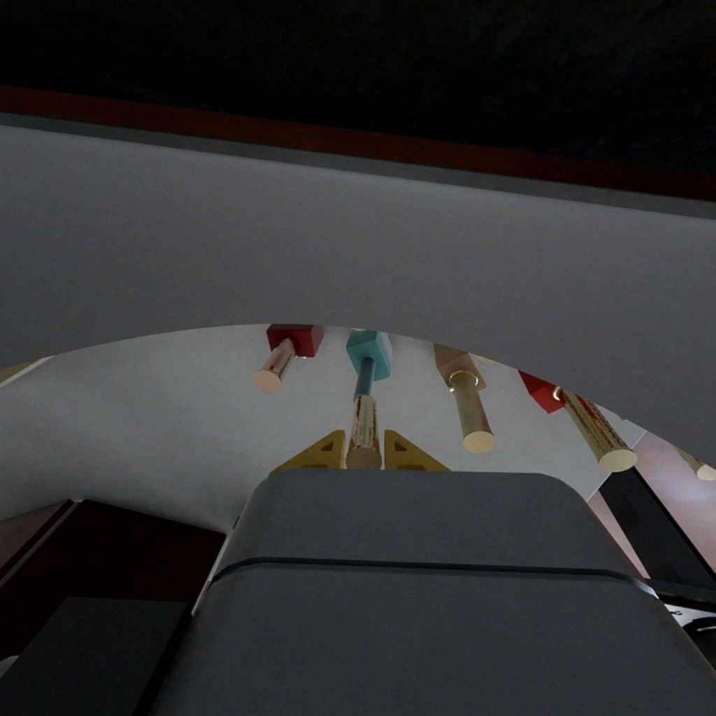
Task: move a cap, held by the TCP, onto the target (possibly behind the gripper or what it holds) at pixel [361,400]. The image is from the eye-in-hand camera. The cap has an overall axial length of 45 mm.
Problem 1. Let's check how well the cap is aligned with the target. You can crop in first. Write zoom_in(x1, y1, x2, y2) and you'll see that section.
zoom_in(330, 370, 430, 470)
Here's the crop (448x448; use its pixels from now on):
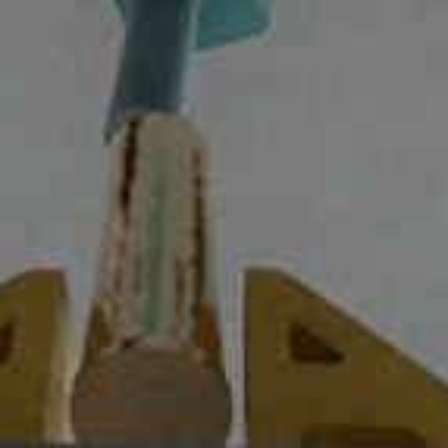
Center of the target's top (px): [141, 138]
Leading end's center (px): [160, 160]
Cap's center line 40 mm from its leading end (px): [152, 381]
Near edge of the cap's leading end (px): [167, 113]
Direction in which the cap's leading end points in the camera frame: [0.04, -0.37, 0.93]
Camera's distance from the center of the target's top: 17.2 cm
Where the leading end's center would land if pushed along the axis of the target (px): [163, 137]

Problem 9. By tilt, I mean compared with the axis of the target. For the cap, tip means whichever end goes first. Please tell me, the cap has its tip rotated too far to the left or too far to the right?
Too far to the left.

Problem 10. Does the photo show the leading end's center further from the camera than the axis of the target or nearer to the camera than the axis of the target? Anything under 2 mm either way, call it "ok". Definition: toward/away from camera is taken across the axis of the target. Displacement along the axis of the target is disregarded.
ok

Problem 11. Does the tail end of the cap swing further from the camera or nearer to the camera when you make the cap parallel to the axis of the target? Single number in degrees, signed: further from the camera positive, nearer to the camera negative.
11

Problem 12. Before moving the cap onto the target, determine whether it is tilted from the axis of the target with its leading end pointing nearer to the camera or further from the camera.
Further

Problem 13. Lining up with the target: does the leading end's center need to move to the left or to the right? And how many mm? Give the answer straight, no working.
Left, 2.7 mm
